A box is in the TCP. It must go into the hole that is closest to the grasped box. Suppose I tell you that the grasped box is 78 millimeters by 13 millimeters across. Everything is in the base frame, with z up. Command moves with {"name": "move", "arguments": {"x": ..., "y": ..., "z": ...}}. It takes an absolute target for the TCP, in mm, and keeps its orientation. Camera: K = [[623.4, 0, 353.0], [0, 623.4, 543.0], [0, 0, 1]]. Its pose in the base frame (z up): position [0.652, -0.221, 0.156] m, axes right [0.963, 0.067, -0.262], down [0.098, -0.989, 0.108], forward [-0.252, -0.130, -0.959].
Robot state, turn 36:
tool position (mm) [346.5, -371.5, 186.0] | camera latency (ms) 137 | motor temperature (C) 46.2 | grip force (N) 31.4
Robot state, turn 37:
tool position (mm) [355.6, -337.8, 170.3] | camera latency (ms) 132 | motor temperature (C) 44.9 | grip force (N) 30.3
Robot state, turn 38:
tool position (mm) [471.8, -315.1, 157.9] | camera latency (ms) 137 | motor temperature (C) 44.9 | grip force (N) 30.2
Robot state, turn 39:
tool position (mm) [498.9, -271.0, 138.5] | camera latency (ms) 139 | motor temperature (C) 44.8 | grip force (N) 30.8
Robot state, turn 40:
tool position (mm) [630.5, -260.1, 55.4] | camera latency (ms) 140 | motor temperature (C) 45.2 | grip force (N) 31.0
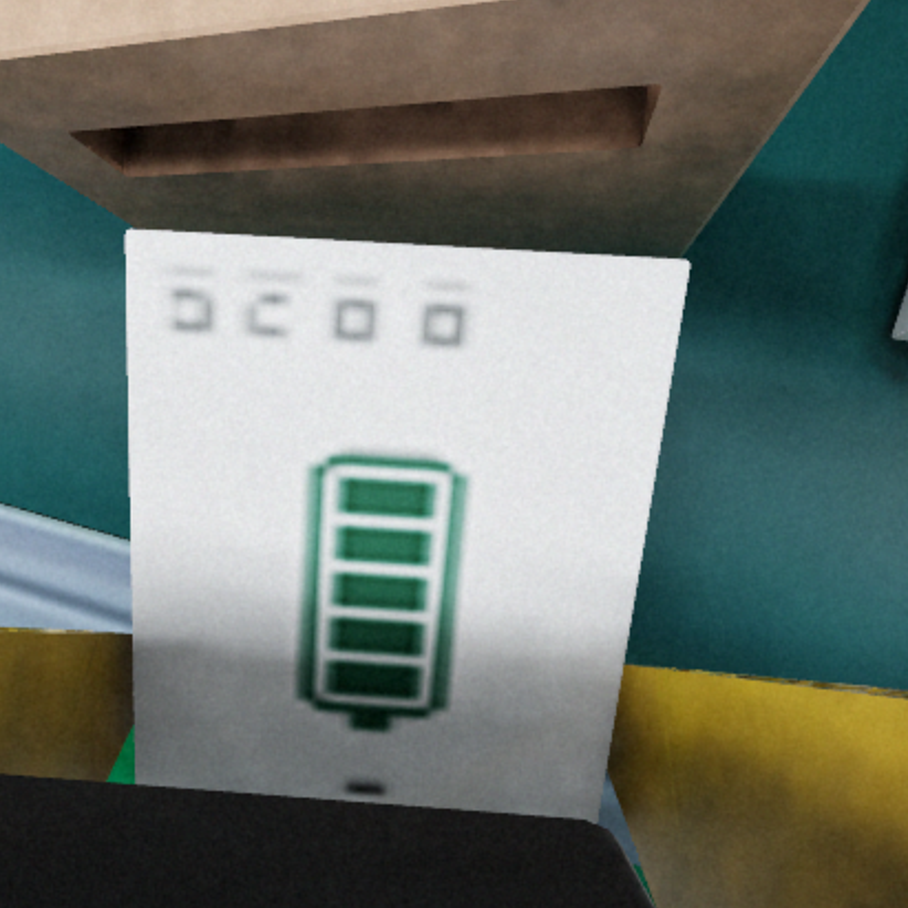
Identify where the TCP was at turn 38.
[471.8, -315.1, 157.9]

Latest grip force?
31.0 N
